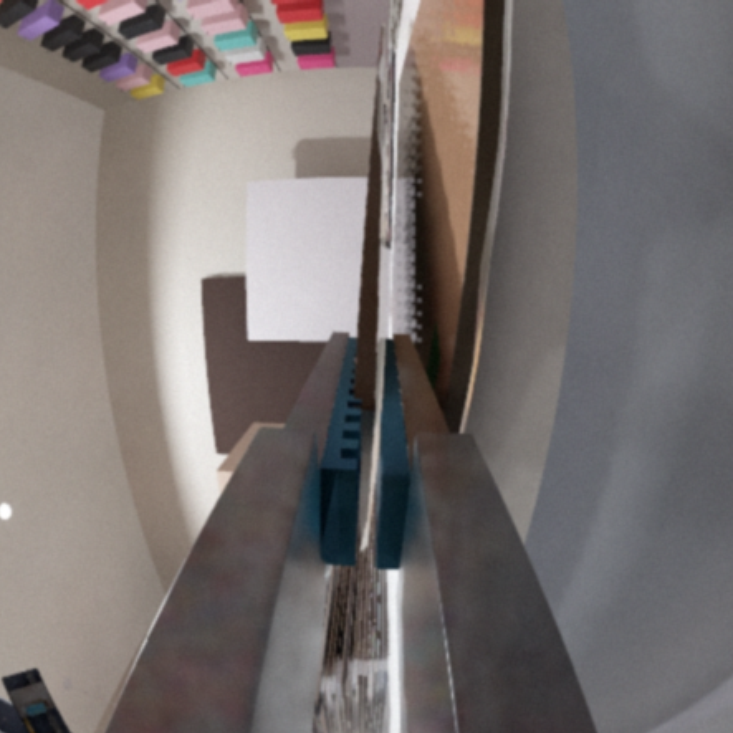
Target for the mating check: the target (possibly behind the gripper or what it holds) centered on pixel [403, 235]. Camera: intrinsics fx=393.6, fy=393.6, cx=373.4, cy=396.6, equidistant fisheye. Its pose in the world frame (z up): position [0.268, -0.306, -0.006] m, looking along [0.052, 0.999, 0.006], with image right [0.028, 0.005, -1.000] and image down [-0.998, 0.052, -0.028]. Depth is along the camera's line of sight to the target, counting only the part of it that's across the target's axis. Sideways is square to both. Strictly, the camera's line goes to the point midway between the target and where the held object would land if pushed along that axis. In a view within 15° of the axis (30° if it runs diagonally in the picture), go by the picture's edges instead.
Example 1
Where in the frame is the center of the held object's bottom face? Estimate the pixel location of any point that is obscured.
[378, 258]
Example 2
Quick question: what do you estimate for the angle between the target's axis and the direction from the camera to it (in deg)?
87°
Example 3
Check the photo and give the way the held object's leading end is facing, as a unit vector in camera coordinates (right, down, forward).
[1.00, 0.04, 0.01]
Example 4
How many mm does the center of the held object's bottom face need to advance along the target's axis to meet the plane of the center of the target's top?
11.7 mm
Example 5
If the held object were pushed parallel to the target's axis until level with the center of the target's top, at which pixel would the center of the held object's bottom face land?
[400, 259]
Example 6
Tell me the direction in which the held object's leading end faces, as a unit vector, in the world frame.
[-0.01, 0.02, -1.00]
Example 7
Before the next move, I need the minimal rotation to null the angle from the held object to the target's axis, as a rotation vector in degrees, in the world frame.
[-1, 0, 0]
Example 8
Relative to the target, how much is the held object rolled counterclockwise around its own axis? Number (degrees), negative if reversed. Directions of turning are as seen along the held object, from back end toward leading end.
-27
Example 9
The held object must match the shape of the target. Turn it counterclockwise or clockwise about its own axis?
counterclockwise
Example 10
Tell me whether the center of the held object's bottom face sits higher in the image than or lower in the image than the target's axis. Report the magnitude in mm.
lower, 12.7 mm
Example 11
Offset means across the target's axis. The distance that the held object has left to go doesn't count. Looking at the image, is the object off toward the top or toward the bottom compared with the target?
It's off toward the bottom of the image.
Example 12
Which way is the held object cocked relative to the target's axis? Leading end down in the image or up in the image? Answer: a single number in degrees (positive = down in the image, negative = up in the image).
1
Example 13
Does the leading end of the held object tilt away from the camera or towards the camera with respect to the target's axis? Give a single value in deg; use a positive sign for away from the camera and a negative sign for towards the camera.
1
